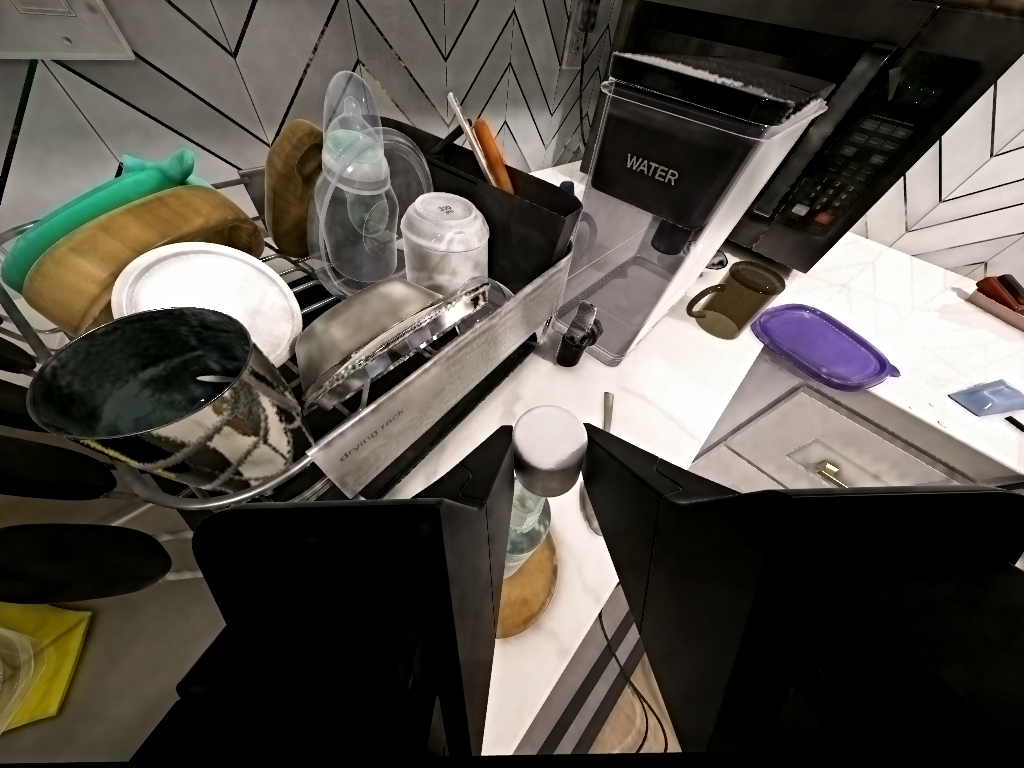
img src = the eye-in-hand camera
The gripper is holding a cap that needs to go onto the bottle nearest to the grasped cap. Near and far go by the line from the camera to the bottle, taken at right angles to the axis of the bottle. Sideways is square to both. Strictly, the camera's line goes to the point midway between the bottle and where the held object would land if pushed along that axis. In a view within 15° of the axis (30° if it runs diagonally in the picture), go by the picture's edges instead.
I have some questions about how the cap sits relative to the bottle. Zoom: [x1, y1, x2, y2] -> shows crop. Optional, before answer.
[470, 410, 610, 550]
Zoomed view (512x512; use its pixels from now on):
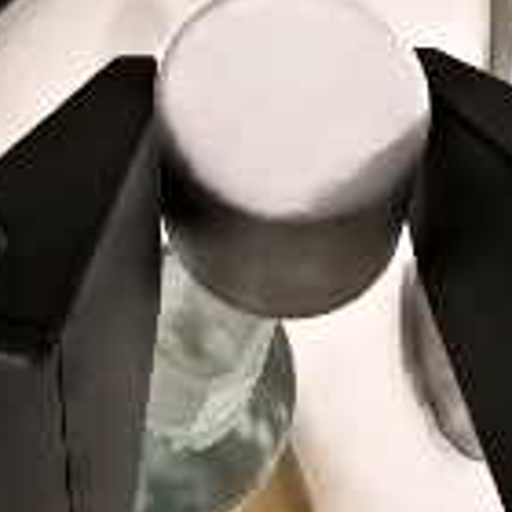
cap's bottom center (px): (280, 200)
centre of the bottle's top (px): (204, 316)
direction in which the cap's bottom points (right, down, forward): [0.05, 0.63, 0.77]
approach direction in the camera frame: [-0.12, 0.61, 0.79]
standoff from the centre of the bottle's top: 34.8 mm
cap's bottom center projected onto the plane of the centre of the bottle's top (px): (219, 315)

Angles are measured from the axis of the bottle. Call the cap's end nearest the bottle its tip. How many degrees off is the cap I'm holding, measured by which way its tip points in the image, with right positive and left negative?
9°
